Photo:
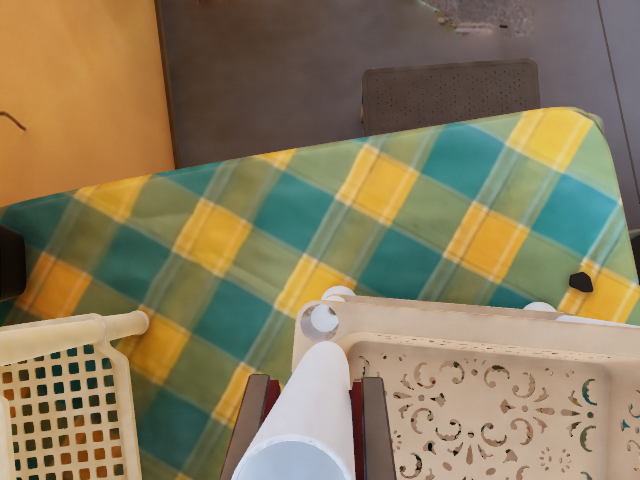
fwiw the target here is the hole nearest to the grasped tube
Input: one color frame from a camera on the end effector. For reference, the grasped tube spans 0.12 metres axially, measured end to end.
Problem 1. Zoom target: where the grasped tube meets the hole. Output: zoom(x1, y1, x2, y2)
zoom(270, 290, 420, 440)
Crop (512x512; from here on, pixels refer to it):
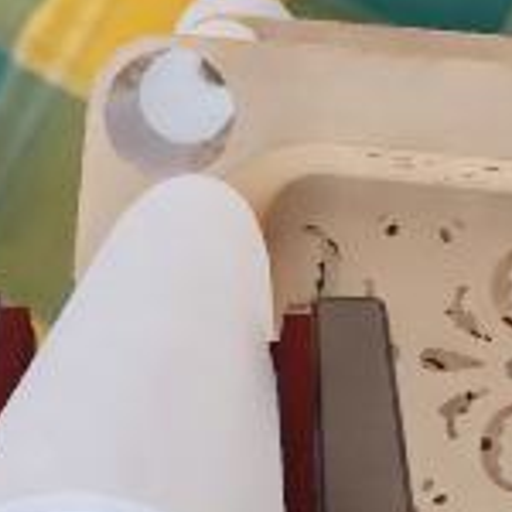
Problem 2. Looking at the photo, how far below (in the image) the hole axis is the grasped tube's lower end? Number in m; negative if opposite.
0.012
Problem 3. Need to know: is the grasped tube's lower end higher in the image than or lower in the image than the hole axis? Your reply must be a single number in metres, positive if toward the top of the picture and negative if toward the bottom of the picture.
-0.012
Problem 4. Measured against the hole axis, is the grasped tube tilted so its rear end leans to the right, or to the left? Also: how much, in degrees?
Right, 1.3°
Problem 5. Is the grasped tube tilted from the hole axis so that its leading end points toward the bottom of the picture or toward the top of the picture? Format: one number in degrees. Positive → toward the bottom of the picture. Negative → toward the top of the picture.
-0.1
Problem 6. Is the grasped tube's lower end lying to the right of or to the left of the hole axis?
Right
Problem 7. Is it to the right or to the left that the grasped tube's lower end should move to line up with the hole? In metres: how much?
Left, 0.004 m
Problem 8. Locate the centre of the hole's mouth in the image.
[168, 114]
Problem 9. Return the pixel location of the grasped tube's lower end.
[192, 243]
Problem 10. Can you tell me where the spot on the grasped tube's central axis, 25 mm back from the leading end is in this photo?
[182, 285]
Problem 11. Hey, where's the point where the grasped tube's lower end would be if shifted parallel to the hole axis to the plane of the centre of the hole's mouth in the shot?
[203, 214]
